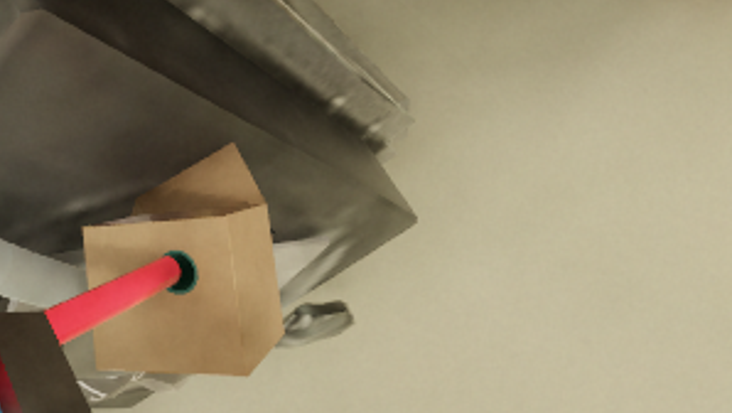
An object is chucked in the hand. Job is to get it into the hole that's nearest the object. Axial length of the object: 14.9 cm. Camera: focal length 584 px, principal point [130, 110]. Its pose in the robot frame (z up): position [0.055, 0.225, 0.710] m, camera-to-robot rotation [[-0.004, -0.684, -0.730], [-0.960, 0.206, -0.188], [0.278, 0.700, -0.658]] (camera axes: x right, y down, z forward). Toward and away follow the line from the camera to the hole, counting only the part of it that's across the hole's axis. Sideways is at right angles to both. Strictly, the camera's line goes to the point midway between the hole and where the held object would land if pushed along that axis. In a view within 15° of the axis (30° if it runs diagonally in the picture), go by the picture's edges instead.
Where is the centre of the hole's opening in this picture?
[177, 272]

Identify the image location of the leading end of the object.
[166, 271]

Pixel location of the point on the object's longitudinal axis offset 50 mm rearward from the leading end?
[92, 306]

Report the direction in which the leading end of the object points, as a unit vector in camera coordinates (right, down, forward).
[0.45, 0.06, 0.89]

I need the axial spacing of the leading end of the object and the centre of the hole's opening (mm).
3 mm

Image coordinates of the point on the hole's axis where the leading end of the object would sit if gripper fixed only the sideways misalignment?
[174, 273]

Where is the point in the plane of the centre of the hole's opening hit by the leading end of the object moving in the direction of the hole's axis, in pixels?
[170, 269]

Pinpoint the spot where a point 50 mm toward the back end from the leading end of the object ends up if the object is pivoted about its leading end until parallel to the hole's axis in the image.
[90, 303]

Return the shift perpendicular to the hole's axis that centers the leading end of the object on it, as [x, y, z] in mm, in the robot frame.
[0.6, -2.0, 2.0]

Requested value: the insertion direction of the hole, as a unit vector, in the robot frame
[-0.69, -0.59, -0.41]

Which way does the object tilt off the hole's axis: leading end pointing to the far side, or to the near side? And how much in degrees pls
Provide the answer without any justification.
0°

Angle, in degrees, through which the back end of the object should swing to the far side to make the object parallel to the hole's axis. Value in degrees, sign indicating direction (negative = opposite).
0

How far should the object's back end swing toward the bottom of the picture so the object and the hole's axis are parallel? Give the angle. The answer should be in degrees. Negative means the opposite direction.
-1

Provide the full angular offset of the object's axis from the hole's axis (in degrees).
1°
